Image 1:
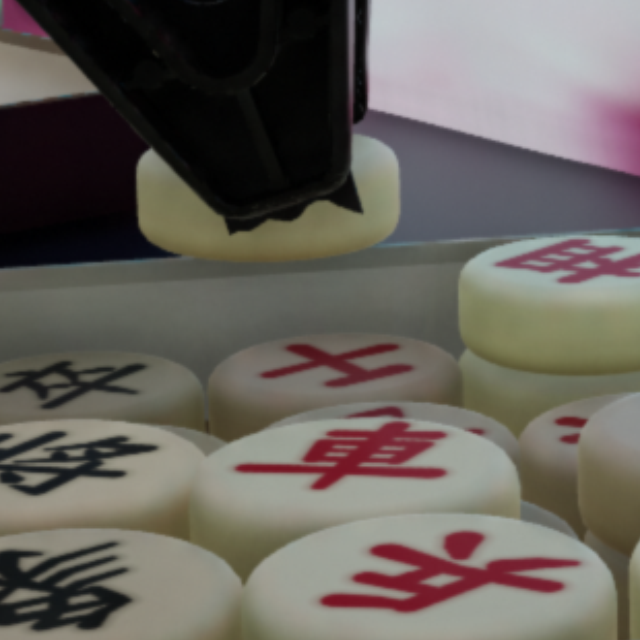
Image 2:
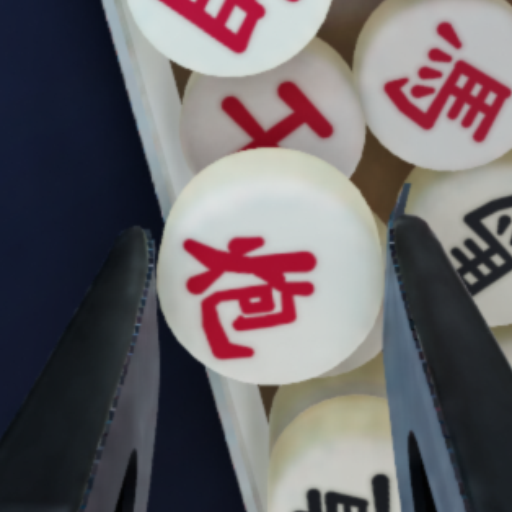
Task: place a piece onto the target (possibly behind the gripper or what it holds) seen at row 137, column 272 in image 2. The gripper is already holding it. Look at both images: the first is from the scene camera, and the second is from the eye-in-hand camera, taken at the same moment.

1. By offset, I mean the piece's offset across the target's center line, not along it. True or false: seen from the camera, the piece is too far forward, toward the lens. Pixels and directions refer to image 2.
False
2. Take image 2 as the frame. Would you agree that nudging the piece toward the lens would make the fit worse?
No
